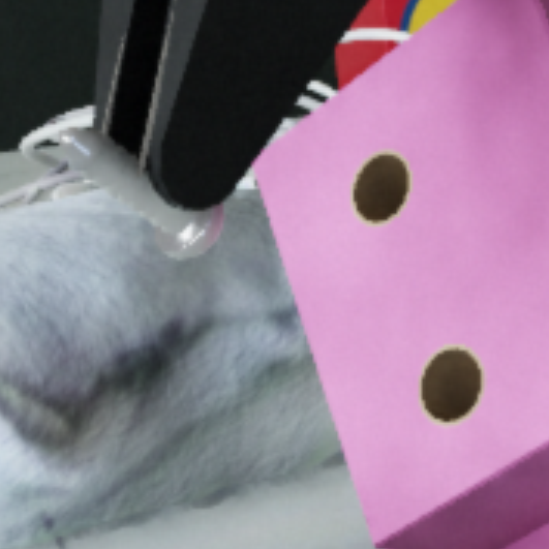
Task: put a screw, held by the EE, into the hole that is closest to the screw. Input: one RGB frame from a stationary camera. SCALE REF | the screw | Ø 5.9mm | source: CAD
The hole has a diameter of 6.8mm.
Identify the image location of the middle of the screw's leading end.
x=201, y=229
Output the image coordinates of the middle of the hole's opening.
x=450, y=385
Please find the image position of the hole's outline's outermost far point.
x=422, y=375
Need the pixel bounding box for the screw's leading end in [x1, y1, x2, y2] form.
[171, 194, 231, 265]
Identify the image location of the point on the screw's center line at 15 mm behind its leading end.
x=64, y=135
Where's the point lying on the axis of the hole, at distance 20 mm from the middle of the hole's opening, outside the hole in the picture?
x=309, y=344
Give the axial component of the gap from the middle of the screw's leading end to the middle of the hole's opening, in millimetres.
34.5 mm
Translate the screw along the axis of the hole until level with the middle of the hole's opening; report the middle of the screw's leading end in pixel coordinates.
x=463, y=318
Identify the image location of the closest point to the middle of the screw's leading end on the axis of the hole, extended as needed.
x=185, y=309
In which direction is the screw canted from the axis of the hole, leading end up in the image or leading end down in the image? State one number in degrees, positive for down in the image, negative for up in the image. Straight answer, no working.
12
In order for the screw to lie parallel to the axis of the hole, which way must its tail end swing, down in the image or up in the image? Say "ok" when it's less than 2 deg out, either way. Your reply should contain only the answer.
Down
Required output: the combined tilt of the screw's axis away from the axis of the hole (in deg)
13 deg
